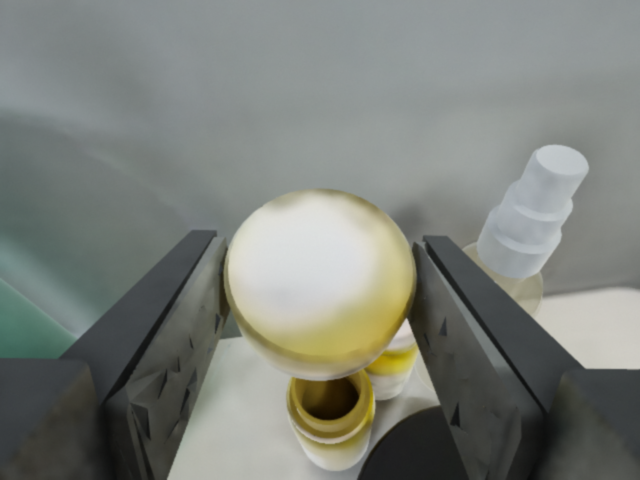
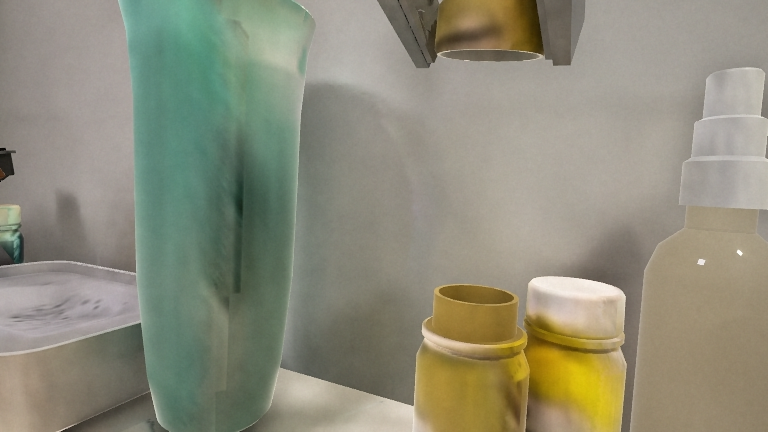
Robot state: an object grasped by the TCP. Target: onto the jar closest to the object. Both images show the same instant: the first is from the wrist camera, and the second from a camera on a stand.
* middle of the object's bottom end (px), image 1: (318, 294)
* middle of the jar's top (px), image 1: (328, 384)
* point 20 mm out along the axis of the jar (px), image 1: (324, 364)
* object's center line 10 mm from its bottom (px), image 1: (320, 273)
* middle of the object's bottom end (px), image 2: (488, 56)
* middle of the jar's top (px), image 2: (475, 293)
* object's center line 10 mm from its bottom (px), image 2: (492, 19)
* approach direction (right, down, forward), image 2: [-0.05, 1.00, 0.07]
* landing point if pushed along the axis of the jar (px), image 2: (473, 298)
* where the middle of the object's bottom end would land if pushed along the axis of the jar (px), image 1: (332, 400)

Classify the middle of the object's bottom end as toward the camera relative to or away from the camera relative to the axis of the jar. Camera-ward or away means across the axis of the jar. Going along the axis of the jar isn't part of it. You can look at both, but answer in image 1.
toward

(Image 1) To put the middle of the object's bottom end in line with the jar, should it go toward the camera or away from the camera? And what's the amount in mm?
away, 5.6 mm

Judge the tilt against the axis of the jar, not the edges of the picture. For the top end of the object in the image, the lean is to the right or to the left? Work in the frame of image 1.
right

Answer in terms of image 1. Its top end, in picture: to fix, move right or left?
left

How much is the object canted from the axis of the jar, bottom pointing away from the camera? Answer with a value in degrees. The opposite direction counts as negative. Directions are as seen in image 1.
9
